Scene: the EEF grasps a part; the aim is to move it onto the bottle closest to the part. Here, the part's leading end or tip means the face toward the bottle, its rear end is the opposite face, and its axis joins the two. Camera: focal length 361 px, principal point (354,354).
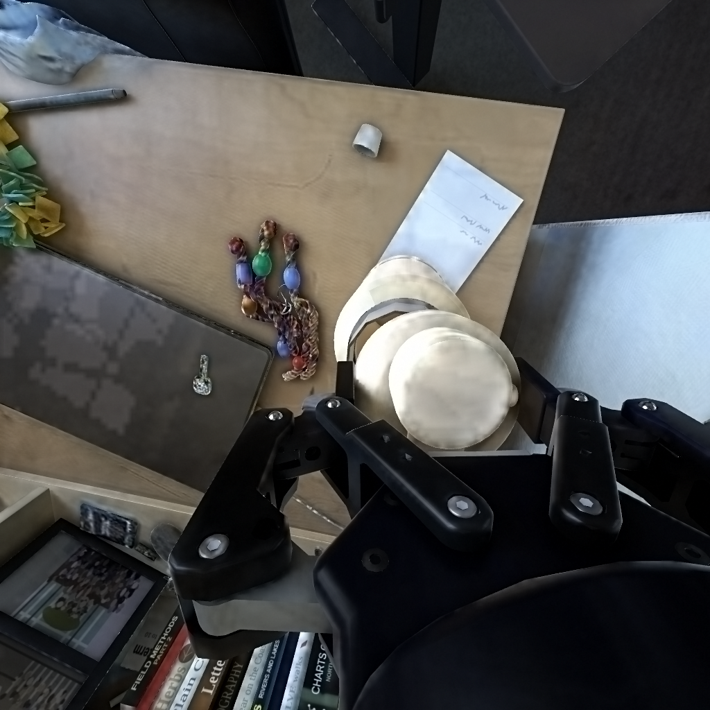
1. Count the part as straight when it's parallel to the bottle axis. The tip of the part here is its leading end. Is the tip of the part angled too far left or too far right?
Too far left

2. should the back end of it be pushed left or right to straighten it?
left

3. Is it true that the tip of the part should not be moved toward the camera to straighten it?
No

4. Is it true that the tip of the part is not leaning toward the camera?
Yes

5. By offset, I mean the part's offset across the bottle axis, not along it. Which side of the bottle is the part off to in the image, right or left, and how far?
Right, 11.4 mm
